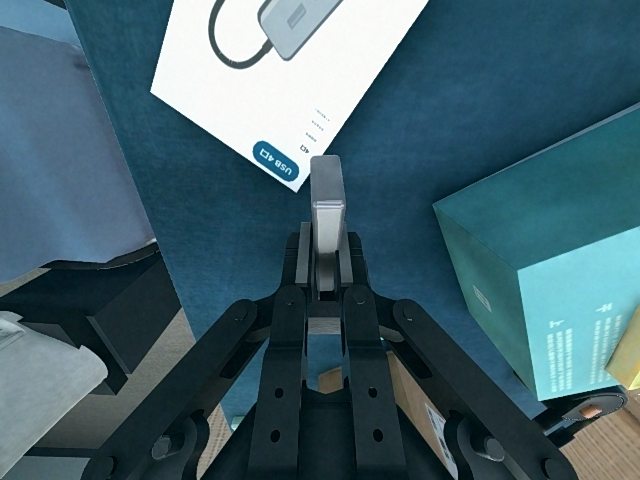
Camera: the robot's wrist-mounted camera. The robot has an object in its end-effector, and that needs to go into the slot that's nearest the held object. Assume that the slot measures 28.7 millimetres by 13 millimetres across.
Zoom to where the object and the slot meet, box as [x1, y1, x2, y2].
[200, 130, 440, 370]
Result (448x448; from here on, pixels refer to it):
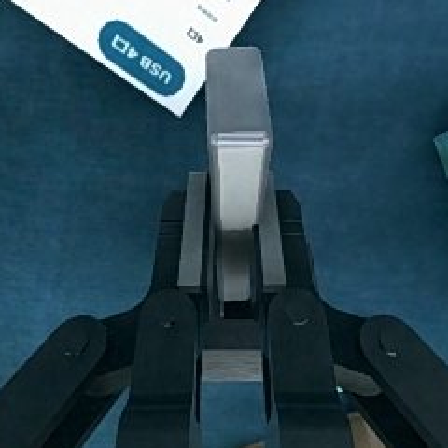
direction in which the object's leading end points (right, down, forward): [0.01, 0.52, 0.85]
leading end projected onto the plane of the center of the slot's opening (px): (232, 272)
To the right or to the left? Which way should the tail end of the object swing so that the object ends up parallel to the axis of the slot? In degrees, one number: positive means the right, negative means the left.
-1
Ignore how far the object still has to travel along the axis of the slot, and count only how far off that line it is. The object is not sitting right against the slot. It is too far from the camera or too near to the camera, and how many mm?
Too far from the camera, by 6.3 mm.
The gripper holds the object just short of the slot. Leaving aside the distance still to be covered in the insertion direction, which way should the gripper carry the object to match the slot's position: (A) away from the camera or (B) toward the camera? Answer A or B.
B
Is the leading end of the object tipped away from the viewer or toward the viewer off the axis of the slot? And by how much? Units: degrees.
11° away
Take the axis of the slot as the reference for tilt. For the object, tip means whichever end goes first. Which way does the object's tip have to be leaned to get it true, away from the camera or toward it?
Toward
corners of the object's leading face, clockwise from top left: (216, 238), (245, 237), (250, 301), (219, 302)
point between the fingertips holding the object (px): (230, 209)
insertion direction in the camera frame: [0.03, 0.67, 0.74]
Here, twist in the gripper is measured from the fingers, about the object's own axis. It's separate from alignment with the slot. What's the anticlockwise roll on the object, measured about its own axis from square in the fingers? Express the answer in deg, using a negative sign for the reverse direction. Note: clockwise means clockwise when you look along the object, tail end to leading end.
2
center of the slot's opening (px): (237, 286)
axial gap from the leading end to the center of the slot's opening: 3.3 mm
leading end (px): (232, 268)
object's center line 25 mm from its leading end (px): (233, 240)
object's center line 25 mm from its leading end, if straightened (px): (232, 229)
